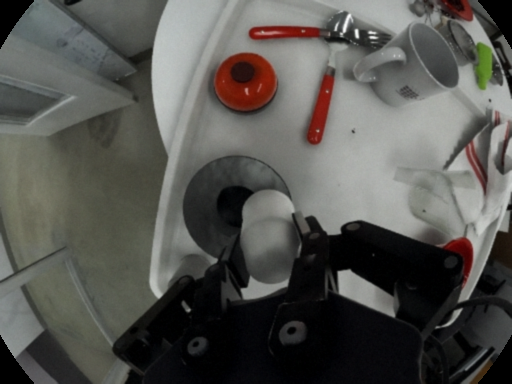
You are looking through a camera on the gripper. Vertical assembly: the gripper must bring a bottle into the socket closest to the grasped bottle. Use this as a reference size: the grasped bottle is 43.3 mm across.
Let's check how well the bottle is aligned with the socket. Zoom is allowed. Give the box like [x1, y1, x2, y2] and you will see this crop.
[150, 120, 370, 340]
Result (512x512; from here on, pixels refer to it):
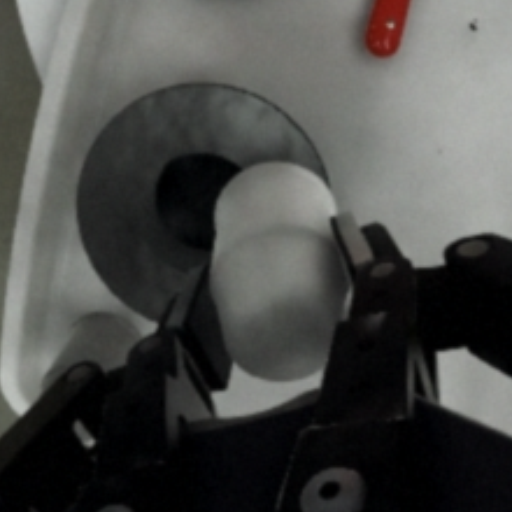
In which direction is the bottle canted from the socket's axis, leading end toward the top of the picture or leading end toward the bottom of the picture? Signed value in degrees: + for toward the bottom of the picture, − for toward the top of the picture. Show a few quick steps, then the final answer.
Leading end at (275, 218)
50 mm back along its center line: (280, 299)
If it were straight, that would be at (286, 265)
The difference has a component of 34.7 px toward the bottom of the picture
At about 3.56 px/mm, that's 34.7 / 3.56 = 9.7 mm
Its rear end leans asin(9.7 / 50) = 11° that way, so its leading end points toward the top of the picture
Answer: -11
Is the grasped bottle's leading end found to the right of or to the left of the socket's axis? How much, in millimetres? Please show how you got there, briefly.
Leading end at (275, 218), socket at (200, 216)
Gap along the axis ≈ 5.0 mm
Pushed straight in, it lands at (274, 215)
Its miss has a component of 74.3 px to the right
Scale that way ≈ 2.72 px/mm
Offset = 74.3 / 2.72 = 27.3 mm
Answer: Right, 27.3 mm
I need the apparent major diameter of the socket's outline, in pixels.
126 px
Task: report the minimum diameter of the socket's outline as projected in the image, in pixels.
121 px
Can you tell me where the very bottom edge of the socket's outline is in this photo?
(202, 275)
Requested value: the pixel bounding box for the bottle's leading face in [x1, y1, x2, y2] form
[215, 160, 335, 269]
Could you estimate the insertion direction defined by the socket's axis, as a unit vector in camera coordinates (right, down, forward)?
[0.01, -0.14, 0.99]
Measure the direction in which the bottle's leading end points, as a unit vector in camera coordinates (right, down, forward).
[0.03, -0.33, 0.94]
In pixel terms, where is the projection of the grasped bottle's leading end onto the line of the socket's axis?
(199, 219)
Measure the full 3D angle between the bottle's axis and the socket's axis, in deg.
11°
